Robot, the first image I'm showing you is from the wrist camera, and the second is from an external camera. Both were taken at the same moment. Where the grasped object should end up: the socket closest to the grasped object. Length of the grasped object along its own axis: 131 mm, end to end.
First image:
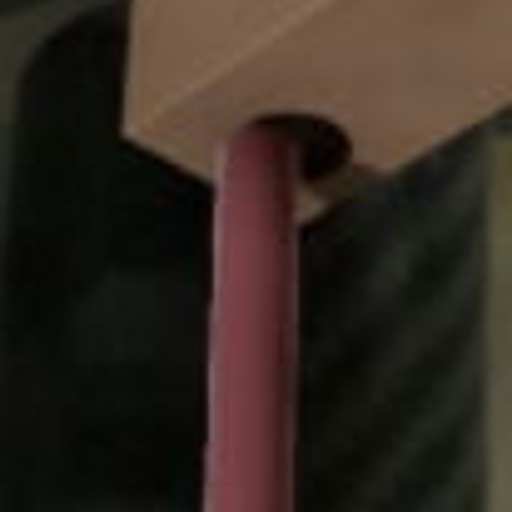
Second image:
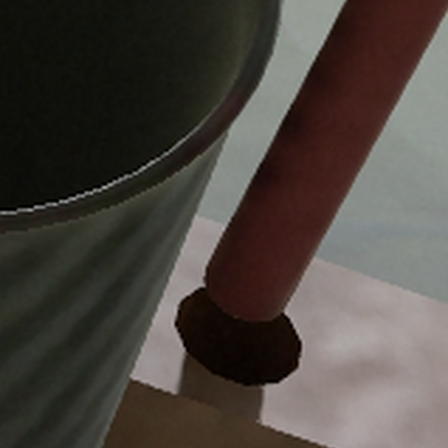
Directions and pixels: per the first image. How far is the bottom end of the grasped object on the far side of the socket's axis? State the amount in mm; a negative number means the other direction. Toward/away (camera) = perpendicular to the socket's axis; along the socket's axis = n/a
-2

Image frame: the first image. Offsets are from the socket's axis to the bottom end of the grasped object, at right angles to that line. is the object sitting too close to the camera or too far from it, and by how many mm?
too close to the camera, 2 mm

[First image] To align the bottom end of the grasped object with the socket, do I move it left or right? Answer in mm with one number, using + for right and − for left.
4

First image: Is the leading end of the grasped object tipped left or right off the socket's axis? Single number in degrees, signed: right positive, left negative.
-1

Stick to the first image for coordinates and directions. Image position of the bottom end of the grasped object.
(259, 144)

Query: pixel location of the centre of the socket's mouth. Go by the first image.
(292, 148)

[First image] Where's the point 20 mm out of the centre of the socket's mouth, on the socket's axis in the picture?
(285, 306)

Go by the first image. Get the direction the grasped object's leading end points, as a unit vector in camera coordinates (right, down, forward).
[0.04, -0.92, 0.38]

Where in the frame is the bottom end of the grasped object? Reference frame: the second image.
(241, 295)

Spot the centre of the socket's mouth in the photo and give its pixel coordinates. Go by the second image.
(238, 335)

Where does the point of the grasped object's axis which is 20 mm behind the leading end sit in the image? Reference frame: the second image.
(314, 158)

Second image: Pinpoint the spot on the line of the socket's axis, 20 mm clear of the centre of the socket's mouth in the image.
(307, 196)

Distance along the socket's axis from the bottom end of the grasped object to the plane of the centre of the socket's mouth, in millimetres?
1 mm

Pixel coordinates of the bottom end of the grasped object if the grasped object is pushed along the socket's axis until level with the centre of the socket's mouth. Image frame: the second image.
(237, 303)

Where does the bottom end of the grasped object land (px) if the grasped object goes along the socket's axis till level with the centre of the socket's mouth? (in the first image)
(259, 134)
